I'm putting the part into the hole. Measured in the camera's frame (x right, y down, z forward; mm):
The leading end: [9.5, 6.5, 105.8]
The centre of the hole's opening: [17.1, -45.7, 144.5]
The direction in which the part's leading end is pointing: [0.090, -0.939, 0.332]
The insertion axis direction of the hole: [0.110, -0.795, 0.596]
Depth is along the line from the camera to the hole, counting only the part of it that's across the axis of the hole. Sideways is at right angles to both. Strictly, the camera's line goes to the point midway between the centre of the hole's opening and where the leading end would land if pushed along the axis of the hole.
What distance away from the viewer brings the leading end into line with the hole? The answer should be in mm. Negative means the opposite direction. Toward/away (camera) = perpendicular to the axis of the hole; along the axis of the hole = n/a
0
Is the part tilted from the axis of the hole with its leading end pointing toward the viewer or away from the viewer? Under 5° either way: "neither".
Toward
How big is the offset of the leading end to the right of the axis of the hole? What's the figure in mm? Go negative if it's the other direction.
0
